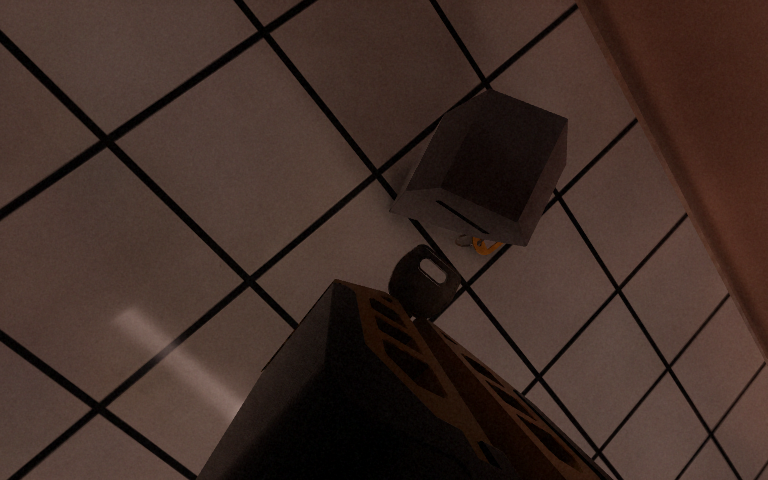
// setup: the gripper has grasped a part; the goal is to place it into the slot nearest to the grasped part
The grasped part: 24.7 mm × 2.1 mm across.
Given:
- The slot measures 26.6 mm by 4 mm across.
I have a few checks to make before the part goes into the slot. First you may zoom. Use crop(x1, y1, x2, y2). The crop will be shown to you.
crop(370, 150, 580, 360)
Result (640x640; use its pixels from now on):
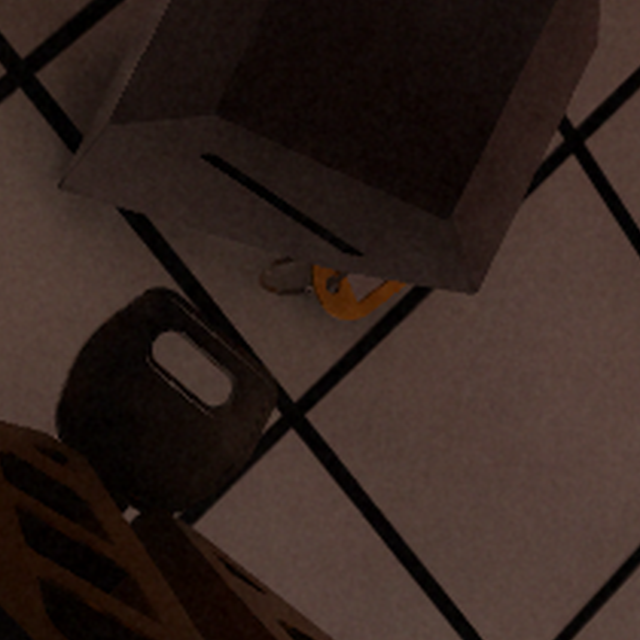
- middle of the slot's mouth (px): (284, 207)
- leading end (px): (222, 332)
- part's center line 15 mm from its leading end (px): (144, 427)
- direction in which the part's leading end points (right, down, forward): [0.64, -0.76, 0.06]
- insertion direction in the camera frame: [0.46, -0.89, 0.05]
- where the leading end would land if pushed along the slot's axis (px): (285, 206)
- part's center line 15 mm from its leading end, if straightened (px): (167, 442)
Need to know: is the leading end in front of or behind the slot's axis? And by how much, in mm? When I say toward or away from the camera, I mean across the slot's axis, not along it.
0.4 mm in front
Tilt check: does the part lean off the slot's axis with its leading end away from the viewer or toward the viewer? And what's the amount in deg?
4° away
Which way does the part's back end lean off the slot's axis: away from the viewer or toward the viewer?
toward
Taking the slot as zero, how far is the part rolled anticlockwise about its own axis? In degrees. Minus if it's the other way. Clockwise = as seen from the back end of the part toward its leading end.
17
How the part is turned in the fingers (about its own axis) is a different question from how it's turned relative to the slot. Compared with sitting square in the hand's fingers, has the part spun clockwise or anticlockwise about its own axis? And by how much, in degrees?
9° anticlockwise
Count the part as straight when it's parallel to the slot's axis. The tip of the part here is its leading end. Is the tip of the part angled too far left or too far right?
Too far right
